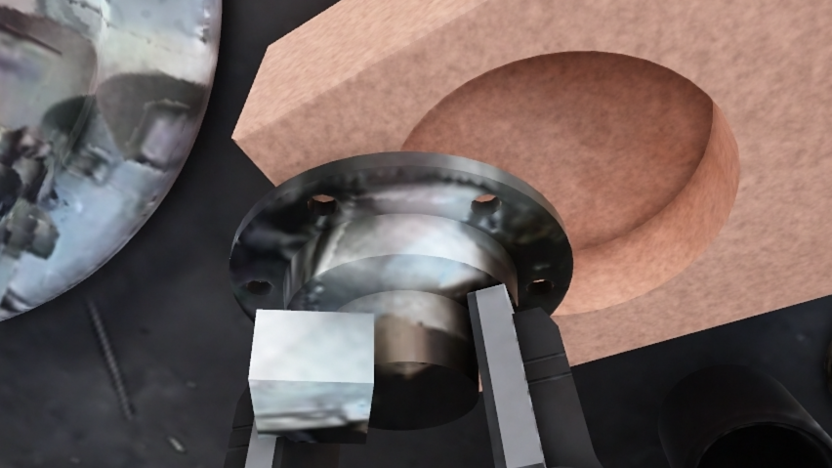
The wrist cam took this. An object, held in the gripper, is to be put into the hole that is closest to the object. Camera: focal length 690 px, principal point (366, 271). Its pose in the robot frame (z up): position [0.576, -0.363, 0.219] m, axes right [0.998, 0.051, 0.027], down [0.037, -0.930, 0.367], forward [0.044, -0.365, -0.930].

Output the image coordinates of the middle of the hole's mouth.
(555, 206)
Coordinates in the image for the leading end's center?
(399, 271)
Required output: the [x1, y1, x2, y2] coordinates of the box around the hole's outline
[389, 51, 740, 315]
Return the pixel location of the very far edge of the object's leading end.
(412, 354)
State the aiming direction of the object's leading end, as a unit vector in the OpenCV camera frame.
[0.00, -0.80, 0.60]
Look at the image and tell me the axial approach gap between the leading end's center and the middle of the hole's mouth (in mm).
18.7
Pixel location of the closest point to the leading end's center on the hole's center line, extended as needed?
(563, 266)
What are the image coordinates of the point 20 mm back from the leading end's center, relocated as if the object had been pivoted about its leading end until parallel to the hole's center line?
(392, 346)
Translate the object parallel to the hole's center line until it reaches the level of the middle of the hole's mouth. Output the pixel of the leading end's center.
(404, 213)
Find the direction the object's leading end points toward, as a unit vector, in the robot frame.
[0.00, 0.52, -0.85]
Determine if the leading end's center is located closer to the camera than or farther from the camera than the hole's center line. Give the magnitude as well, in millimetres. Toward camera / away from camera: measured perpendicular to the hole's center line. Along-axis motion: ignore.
0.5 mm farther
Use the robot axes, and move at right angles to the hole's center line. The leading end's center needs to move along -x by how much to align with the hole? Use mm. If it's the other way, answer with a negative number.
-32.7
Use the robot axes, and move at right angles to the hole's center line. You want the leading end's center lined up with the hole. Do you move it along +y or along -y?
+y
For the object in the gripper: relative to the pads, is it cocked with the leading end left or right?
Right
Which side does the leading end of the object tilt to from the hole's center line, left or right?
Left
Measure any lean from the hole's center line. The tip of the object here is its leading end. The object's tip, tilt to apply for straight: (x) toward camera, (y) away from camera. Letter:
y
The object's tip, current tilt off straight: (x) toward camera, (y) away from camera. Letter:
x
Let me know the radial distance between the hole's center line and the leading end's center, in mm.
33.5
